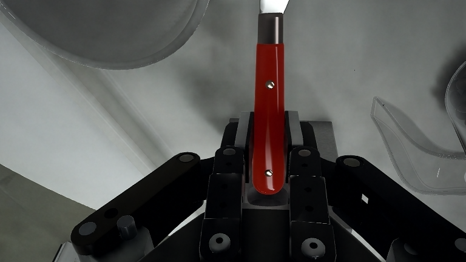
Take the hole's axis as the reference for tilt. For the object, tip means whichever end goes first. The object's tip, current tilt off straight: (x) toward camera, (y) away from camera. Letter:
x
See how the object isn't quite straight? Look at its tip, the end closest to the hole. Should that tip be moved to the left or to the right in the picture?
Left
